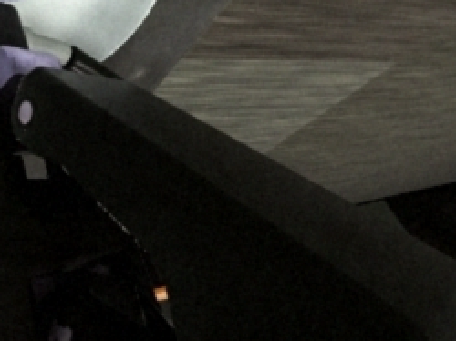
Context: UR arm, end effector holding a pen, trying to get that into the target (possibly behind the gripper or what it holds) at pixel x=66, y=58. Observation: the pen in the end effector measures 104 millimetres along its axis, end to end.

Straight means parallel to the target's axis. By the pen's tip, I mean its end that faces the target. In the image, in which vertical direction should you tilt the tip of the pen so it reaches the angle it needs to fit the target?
Down

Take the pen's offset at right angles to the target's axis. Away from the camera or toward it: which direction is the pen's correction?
Away from the camera.
